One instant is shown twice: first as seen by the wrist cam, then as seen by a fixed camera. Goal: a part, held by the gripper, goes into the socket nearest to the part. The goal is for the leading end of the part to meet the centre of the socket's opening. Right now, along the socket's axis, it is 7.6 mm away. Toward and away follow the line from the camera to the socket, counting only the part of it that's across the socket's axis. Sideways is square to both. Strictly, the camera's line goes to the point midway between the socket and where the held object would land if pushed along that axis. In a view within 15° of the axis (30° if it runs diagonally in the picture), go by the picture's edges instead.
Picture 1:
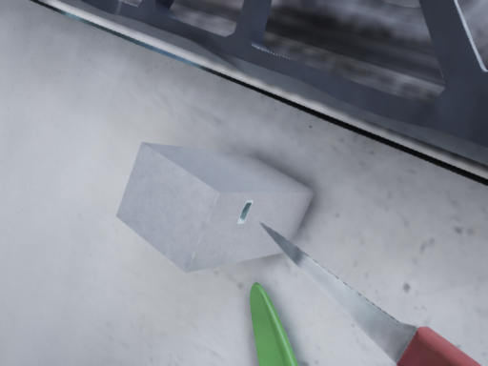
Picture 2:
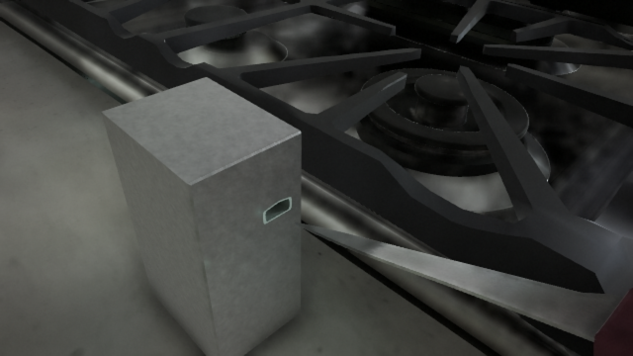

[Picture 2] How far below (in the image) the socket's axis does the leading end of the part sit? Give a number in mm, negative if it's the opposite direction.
0.3

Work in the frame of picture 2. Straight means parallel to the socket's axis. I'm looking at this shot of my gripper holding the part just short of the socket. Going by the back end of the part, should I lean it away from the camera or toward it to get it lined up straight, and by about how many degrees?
Away from the camera, 16°

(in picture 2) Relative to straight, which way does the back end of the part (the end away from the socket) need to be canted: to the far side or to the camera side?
Far side

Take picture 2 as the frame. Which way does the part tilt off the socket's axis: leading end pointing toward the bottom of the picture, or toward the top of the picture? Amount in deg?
13 deg down

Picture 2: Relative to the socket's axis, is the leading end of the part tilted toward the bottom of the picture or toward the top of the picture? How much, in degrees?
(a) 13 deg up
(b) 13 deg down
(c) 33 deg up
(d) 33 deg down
b
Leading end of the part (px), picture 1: [258, 221]
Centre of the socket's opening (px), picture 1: [244, 212]
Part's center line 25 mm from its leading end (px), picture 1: [294, 252]
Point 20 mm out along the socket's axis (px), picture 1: [282, 236]
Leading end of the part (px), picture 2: [294, 223]
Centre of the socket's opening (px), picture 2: [277, 209]
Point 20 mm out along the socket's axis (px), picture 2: [326, 245]
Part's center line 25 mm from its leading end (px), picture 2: [361, 243]
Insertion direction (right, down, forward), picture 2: [-0.69, -0.44, 0.57]
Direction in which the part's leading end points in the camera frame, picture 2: [-0.67, -0.12, 0.73]
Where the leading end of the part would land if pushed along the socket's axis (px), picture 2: [277, 210]
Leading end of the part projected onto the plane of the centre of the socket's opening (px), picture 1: [245, 212]
